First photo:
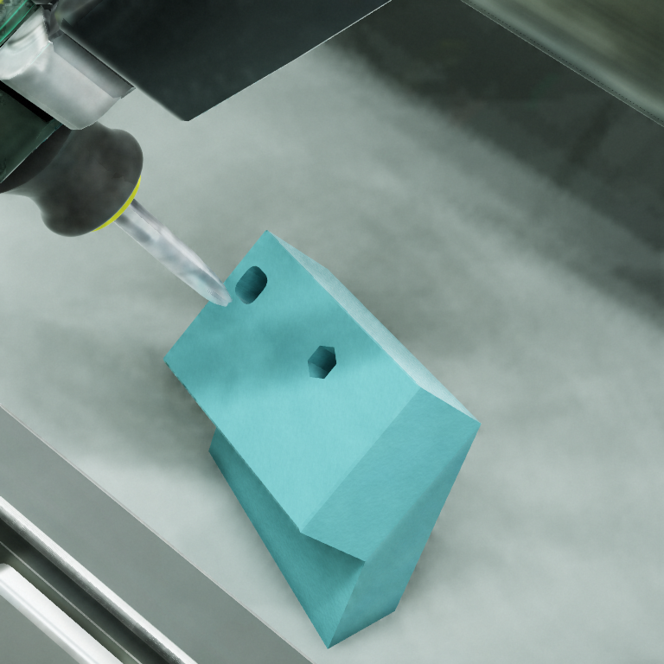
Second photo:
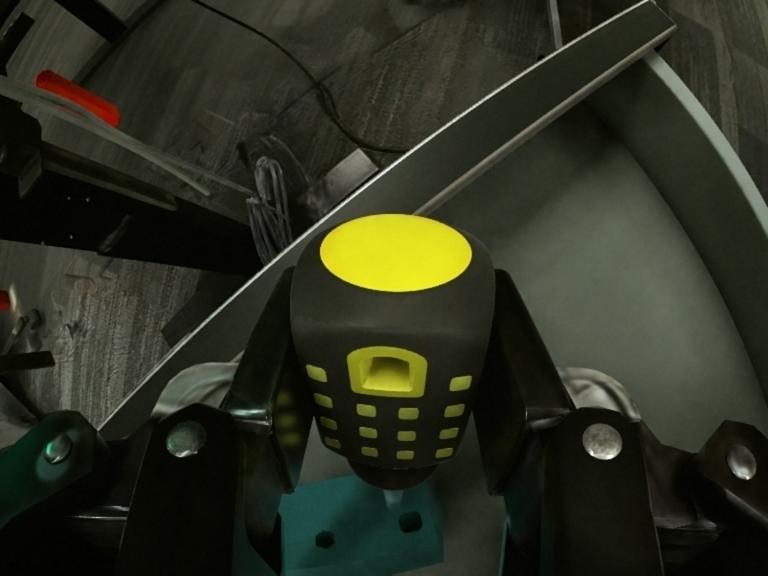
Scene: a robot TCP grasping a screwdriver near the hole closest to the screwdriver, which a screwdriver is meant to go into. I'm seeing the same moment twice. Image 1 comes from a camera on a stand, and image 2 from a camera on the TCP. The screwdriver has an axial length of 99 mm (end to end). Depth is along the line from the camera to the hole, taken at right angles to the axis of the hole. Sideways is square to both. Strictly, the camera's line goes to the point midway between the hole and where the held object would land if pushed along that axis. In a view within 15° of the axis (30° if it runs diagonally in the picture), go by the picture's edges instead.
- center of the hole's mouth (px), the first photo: (251, 285)
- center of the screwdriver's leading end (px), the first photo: (227, 301)
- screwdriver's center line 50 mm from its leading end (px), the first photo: (63, 155)
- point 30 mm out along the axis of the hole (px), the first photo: (155, 227)
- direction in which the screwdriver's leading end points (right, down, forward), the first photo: [0.58, 0.54, 0.61]
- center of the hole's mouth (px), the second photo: (410, 521)
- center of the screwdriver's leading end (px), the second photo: (392, 505)
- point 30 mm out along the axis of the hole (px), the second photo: (395, 480)
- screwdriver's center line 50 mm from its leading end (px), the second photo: (393, 428)
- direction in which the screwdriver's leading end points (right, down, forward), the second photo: [0.01, 0.80, 0.60]
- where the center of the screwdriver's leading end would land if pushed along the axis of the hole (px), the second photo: (396, 513)
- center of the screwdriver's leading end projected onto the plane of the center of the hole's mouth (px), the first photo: (246, 312)
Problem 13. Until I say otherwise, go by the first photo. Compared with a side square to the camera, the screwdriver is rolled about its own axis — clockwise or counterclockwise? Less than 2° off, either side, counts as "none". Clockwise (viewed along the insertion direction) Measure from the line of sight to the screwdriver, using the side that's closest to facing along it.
clockwise
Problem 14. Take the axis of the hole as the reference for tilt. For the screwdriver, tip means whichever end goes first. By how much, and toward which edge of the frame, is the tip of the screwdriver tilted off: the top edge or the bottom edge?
9° toward the bottom edge
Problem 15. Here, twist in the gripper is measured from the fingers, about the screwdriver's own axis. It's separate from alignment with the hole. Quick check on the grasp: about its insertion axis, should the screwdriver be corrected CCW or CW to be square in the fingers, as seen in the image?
CW
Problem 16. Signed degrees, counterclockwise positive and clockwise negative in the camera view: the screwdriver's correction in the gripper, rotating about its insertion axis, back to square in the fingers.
-5°
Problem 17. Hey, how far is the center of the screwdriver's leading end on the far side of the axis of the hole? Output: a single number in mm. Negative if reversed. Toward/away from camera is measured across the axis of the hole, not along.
-3.0
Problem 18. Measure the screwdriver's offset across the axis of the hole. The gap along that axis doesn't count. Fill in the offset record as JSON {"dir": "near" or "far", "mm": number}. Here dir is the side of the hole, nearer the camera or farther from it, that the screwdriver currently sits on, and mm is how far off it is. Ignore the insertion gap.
{"dir": "near", "mm": 3.0}
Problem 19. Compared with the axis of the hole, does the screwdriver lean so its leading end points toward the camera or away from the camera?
toward
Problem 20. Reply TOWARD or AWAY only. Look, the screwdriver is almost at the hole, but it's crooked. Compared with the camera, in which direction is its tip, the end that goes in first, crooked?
TOWARD
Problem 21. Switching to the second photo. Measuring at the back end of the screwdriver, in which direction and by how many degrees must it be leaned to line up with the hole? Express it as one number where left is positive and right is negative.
+8°
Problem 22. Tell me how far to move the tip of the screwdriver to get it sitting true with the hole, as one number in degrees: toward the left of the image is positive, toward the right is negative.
-8°
